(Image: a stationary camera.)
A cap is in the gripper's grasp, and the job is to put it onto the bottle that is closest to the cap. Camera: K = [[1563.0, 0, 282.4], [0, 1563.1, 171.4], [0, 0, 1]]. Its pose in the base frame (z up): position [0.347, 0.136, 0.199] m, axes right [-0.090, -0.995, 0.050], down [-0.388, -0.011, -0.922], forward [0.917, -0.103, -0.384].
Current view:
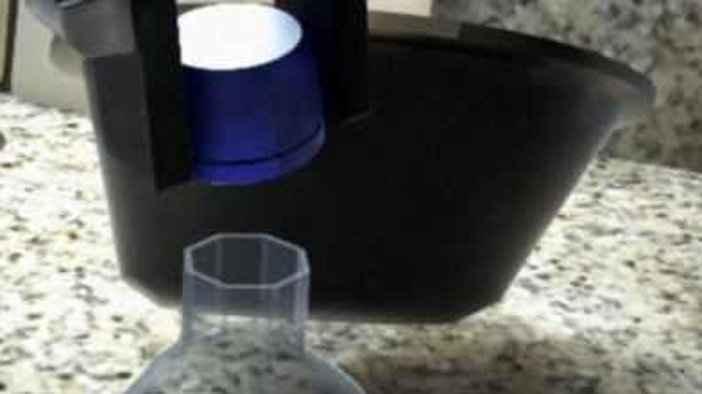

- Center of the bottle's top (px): (246, 259)
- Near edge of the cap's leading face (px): (236, 188)
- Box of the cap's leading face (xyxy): [151, 98, 323, 188]
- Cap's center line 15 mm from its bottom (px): (232, 68)
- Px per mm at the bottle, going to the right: 5.1
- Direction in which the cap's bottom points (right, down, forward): [0.04, 0.85, 0.53]
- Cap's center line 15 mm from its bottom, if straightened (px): (241, 62)
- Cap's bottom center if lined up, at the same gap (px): (252, 112)
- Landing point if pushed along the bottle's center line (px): (231, 294)
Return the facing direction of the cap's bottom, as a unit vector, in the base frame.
[0.15, -0.11, -0.98]
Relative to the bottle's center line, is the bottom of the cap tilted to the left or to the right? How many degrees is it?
Right, 5 degrees
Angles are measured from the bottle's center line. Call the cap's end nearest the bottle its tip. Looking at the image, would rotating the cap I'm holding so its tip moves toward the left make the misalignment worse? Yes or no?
No
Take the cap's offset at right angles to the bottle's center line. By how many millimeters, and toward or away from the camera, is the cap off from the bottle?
15 mm toward the camera.
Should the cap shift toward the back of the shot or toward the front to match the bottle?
Toward the back
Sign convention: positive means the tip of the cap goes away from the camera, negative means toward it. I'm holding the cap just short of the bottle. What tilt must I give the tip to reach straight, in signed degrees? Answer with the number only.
-9
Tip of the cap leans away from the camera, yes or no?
Yes
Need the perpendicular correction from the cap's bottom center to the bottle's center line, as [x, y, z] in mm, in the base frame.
[14.8, -3.8, 0.0]
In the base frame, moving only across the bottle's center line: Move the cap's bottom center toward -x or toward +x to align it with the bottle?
+x
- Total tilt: 11 degrees
